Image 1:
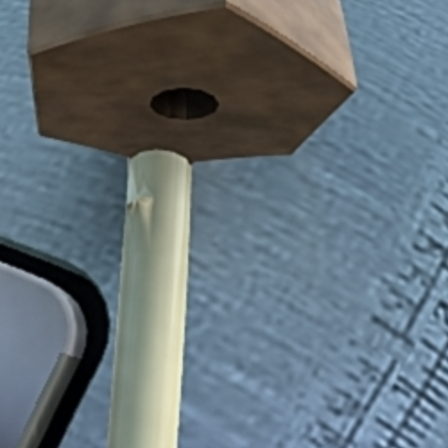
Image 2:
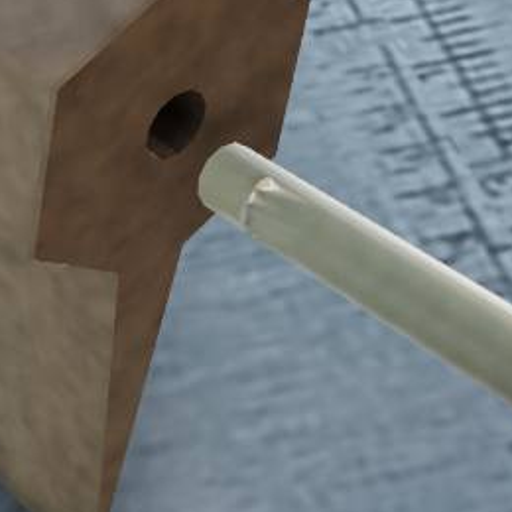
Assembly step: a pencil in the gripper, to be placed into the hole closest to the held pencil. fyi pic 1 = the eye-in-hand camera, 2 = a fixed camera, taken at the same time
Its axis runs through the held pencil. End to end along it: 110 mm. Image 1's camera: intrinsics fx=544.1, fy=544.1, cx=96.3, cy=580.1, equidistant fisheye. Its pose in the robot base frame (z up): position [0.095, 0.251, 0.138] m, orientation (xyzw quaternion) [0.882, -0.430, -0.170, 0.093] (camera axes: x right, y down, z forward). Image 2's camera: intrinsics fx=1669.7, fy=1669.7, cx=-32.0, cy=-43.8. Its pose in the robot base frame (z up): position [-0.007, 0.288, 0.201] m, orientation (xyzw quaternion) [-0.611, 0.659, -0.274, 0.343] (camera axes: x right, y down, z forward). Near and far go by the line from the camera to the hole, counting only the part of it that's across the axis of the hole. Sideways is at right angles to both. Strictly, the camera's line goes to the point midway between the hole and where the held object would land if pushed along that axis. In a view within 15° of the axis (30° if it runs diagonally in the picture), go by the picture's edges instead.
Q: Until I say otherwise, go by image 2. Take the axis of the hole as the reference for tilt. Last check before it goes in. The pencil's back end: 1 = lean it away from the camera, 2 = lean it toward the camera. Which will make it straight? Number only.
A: 1

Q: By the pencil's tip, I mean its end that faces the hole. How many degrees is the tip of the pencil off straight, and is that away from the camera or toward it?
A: 10°, away from the camera

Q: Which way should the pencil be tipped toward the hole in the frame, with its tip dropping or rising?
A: rising

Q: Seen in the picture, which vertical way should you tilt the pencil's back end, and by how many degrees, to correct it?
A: Down, 4°

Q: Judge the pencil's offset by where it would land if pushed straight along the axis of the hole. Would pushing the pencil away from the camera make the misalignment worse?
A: No

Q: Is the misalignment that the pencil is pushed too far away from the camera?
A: No
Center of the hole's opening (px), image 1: [184, 104]
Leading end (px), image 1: [160, 166]
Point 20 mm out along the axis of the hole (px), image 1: [189, 236]
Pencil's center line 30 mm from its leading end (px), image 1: [145, 393]
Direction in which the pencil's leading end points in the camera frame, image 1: [0.08, -0.99, -0.15]
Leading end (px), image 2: [225, 176]
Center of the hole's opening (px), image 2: [176, 125]
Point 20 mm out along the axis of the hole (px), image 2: [310, 223]
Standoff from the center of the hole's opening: 11.1 mm
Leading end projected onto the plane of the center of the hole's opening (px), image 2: [153, 122]
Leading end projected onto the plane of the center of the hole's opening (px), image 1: [157, 96]

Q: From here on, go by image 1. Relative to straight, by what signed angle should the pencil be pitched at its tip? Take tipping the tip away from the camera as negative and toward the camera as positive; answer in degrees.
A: +10°

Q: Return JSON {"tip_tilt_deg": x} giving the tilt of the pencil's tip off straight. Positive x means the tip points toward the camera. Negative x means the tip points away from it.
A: {"tip_tilt_deg": -10}
